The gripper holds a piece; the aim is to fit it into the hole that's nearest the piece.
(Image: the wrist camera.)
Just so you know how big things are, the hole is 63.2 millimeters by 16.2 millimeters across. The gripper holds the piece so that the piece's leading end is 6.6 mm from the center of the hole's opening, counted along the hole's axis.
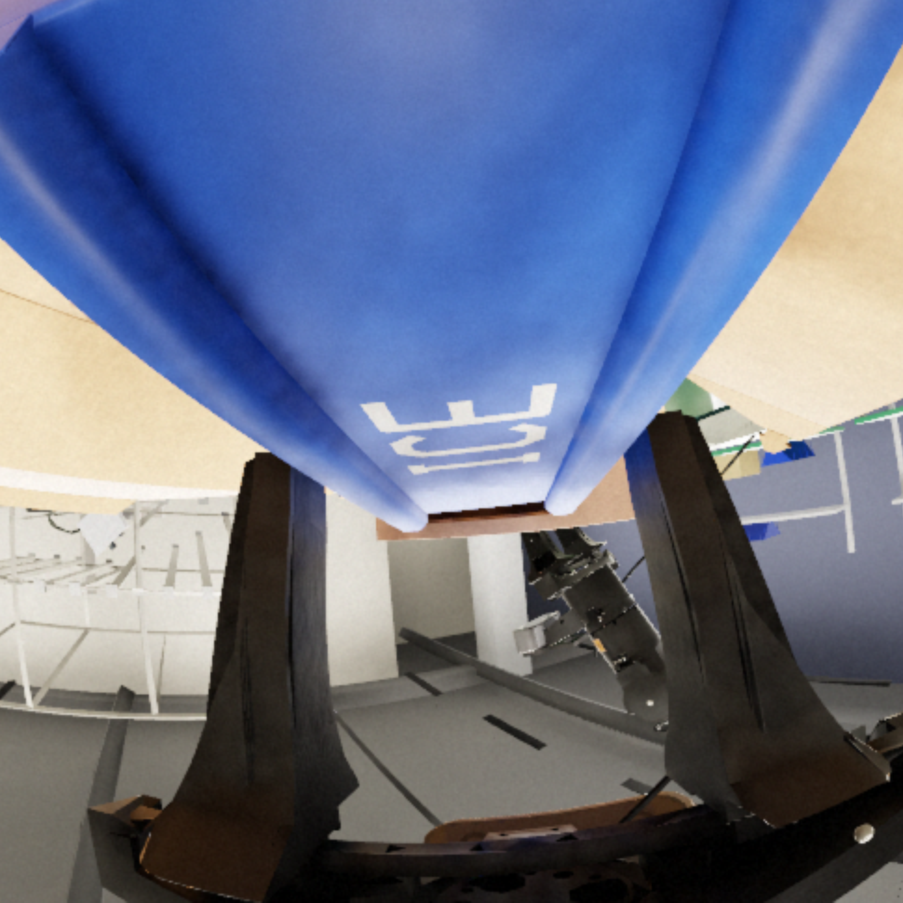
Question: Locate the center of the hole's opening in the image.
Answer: (490, 497)

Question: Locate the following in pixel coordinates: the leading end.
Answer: (485, 504)

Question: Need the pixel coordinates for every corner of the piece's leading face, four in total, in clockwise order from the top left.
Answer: (398, 491), (567, 473), (574, 513), (401, 532)

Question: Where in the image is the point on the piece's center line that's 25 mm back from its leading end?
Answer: (482, 492)

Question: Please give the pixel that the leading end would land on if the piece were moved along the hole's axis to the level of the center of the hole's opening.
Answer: (485, 503)

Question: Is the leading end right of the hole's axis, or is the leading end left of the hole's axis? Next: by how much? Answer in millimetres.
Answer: 2 mm left

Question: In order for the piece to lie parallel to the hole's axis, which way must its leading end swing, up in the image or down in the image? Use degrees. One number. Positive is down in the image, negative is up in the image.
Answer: -9

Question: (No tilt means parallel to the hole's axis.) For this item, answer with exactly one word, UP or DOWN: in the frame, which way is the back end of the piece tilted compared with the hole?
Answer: UP

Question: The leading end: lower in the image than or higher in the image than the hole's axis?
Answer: lower

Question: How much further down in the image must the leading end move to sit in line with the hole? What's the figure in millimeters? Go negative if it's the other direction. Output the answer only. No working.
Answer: -2

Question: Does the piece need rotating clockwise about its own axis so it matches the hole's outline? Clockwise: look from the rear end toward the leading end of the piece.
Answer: yes

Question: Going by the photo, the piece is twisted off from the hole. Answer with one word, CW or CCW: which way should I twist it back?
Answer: CW

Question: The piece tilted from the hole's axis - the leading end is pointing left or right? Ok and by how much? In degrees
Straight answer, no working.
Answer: 2° right

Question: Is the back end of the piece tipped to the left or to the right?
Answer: left
